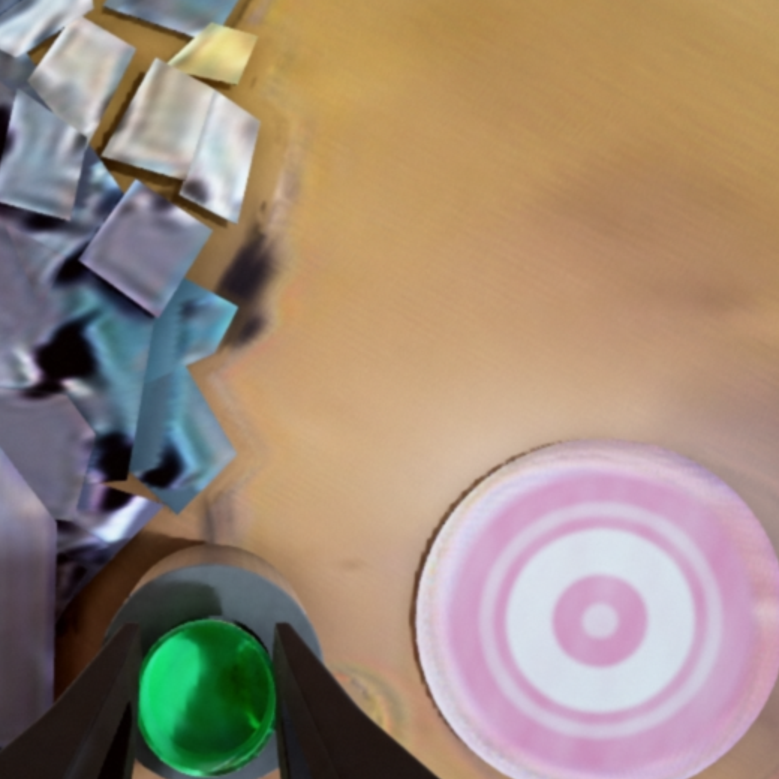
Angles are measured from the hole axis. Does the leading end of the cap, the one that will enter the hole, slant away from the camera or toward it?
away
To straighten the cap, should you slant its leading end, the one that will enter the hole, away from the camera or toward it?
toward
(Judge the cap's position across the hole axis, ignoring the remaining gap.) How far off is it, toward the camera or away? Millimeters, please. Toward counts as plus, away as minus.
+2.5 mm
